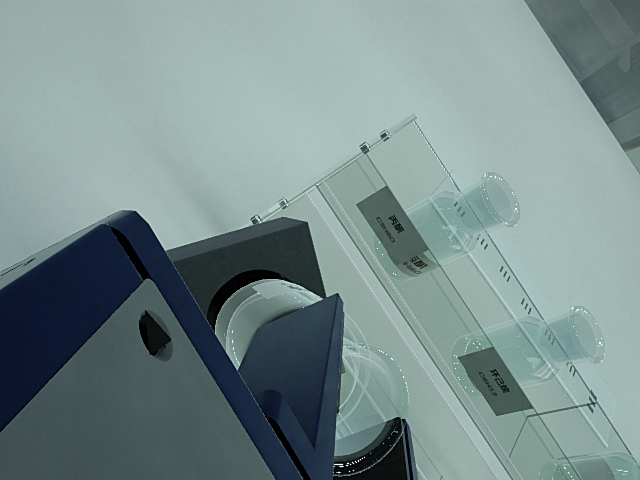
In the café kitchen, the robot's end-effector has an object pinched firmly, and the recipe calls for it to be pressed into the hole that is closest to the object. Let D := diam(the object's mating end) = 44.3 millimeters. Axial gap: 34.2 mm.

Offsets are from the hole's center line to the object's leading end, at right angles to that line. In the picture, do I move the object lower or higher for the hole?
Move it lower in the picture.

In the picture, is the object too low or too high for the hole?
It's too high in the picture.

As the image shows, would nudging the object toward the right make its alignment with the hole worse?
No

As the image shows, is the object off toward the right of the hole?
No
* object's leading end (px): (268, 331)
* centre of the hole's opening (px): (257, 320)
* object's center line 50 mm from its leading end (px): (304, 367)
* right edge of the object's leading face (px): (319, 326)
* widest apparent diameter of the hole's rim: 104 px
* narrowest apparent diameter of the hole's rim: 96 px
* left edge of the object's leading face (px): (213, 335)
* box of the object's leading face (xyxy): [214, 278, 318, 383]
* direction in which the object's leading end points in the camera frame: [-0.32, -0.09, 0.94]
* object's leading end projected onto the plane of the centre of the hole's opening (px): (250, 313)
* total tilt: 0°
